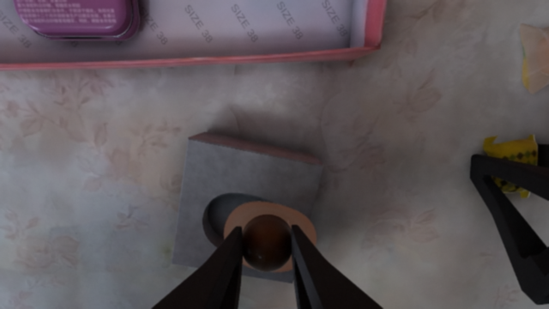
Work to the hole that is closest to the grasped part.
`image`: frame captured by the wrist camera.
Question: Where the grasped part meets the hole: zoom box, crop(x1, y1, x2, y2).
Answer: crop(150, 59, 400, 309)
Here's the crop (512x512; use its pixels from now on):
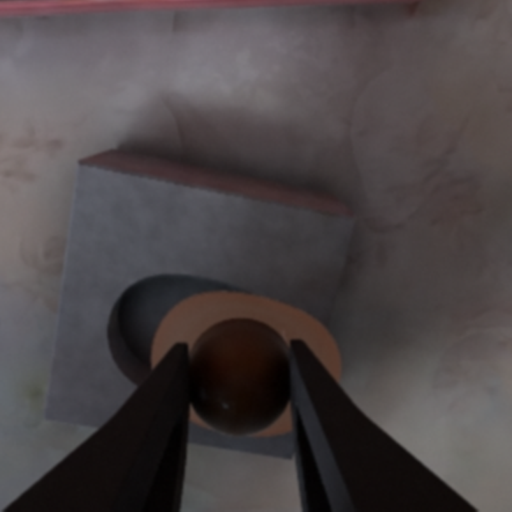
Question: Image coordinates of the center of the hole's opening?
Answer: (197, 339)
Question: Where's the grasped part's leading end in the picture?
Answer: (247, 361)
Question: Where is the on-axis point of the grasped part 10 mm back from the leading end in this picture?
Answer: (247, 382)
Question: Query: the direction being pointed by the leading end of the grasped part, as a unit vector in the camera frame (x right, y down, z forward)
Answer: [-0.02, -0.13, 0.99]
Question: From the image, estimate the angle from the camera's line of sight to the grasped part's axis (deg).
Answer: 28
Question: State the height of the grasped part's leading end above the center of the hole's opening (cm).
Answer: 1.0
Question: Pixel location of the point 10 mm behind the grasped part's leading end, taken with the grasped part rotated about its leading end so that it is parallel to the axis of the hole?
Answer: (247, 385)
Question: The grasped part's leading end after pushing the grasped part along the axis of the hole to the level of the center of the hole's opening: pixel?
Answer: (246, 340)
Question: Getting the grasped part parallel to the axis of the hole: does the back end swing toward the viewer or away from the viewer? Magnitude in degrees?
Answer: 4 deg away
